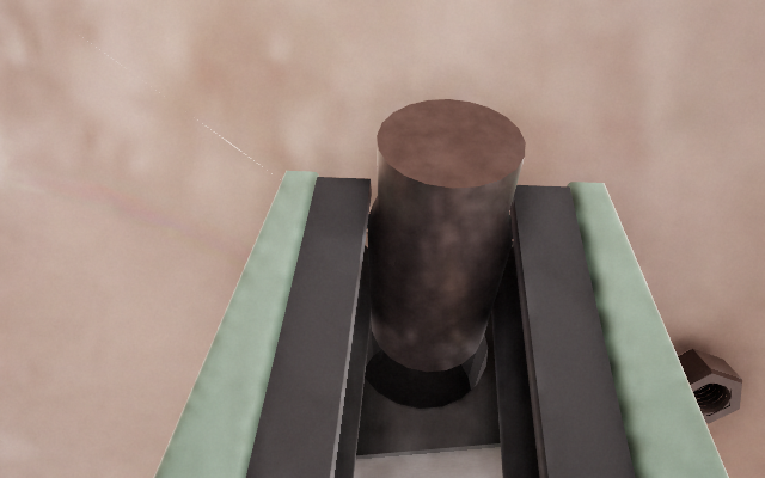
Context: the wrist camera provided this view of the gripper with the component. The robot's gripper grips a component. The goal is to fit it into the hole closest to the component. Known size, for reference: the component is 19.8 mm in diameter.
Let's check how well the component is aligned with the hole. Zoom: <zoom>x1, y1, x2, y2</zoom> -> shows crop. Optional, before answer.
<zoom>120, 48, 550, 478</zoom>
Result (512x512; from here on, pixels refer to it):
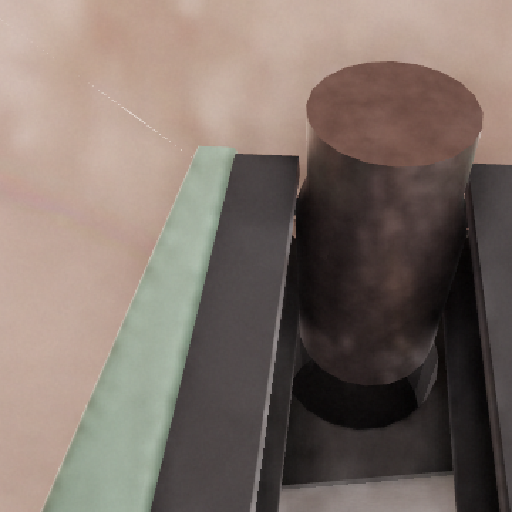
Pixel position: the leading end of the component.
(366, 322)
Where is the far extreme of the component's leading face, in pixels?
(372, 269)
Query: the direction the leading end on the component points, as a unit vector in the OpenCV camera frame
[0.00, 0.67, 0.74]
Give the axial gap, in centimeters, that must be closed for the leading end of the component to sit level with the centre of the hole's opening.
0.3 cm
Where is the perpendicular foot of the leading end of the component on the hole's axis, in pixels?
(359, 341)
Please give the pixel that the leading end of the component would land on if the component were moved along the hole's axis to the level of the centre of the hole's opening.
(364, 332)
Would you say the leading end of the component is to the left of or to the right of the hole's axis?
right
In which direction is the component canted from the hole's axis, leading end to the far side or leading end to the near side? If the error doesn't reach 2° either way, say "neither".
neither
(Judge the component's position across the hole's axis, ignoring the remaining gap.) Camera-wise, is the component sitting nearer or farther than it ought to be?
farther
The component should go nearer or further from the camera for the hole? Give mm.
Nearer, 3 mm.
